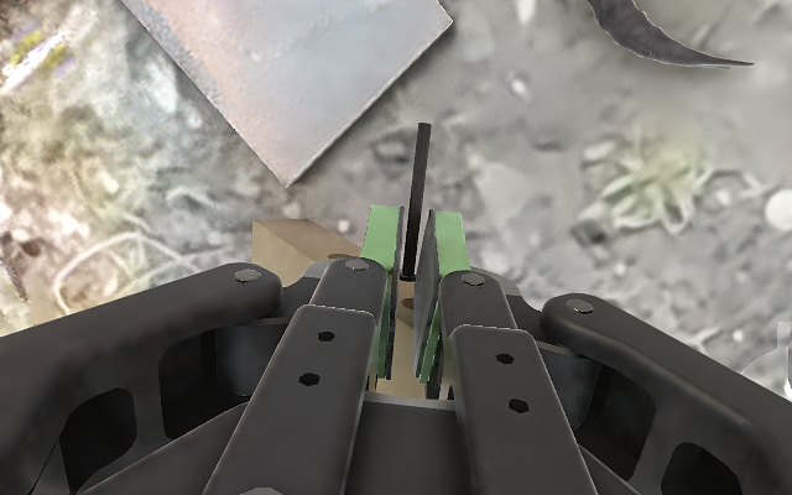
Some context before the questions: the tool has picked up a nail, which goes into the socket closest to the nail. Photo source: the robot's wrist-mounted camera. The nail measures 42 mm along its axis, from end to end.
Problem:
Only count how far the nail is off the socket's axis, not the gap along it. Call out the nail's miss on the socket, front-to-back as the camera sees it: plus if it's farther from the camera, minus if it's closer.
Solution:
-14.5 mm

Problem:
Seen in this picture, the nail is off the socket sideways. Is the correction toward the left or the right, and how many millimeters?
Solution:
Toward the right, 3.7 mm

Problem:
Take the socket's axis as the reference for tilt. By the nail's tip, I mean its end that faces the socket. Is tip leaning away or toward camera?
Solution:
toward

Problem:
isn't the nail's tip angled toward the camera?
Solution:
yes
